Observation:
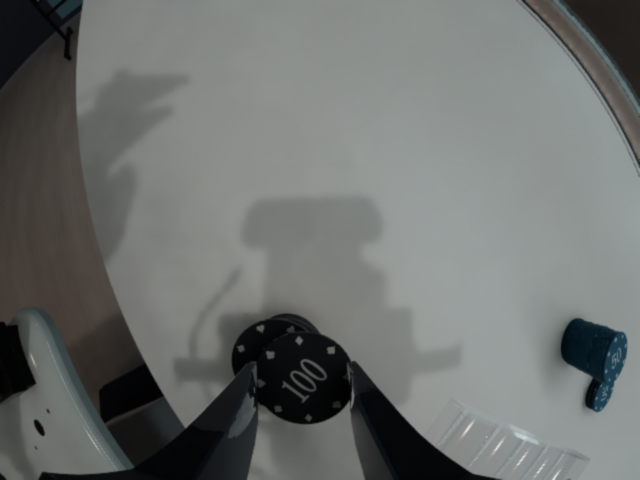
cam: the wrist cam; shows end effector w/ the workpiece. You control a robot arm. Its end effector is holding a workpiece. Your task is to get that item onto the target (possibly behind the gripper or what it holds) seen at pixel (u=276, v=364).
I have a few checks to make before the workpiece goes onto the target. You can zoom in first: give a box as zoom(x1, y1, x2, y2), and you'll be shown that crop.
zoom(180, 230, 430, 480)
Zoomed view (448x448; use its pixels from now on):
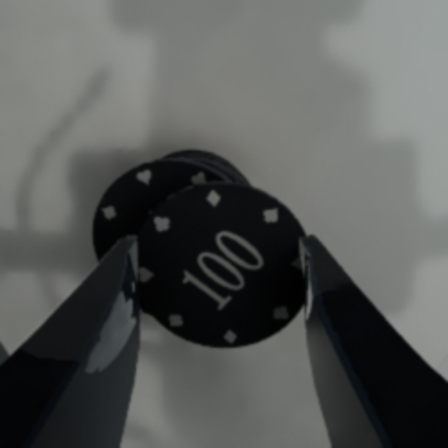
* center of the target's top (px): [173, 241]
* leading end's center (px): [222, 266]
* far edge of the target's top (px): [154, 311]
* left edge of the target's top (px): [93, 216]
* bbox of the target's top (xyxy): [92, 160, 256, 314]
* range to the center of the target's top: 11.8 cm
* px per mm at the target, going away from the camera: 4.0
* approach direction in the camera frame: [-0.02, 0.14, 0.99]
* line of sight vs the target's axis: 19.2 deg
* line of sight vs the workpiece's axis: 19.8 deg
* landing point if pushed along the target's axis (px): [223, 255]
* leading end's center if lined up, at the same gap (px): [168, 251]
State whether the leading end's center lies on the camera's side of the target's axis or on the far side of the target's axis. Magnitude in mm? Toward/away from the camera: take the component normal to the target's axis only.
far side, 0.2 mm
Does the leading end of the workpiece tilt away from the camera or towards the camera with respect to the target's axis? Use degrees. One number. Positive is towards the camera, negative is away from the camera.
-0.6
